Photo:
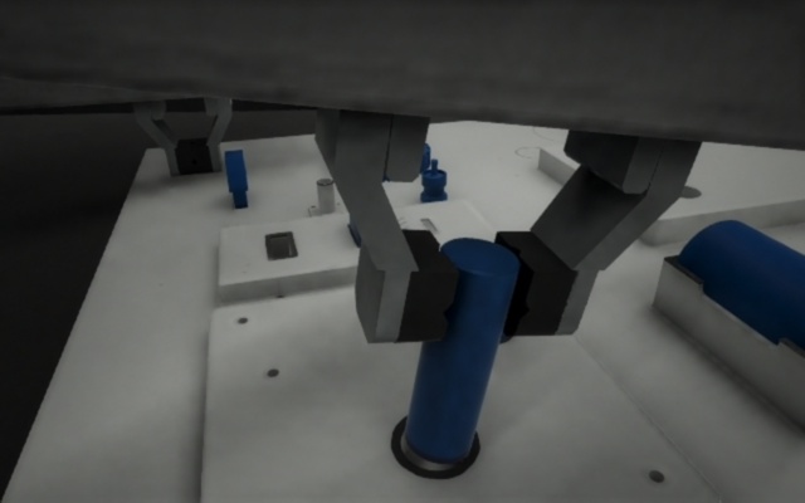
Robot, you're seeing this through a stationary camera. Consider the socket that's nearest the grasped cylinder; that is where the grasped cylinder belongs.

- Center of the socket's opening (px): (435, 442)
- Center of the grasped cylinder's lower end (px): (437, 439)
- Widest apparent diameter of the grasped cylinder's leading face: 68 px
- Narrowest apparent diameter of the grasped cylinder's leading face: 48 px
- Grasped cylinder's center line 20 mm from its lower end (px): (452, 372)
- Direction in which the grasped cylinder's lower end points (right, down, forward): [-0.14, 0.89, 0.43]
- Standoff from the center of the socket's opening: 4.3 mm
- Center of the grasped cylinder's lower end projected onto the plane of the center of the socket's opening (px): (437, 452)
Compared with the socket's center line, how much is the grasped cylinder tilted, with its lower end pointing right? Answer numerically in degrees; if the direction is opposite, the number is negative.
-9
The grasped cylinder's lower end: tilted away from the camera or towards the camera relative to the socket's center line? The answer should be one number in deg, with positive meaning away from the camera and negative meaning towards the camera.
-3
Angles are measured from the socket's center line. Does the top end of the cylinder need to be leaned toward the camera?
Yes
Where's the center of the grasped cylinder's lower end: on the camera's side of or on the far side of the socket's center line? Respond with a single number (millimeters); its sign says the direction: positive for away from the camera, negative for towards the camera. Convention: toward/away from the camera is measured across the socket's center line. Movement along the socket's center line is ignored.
-3.1
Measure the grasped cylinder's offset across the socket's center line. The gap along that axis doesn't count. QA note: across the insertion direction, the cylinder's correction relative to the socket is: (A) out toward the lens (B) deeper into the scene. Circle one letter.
B
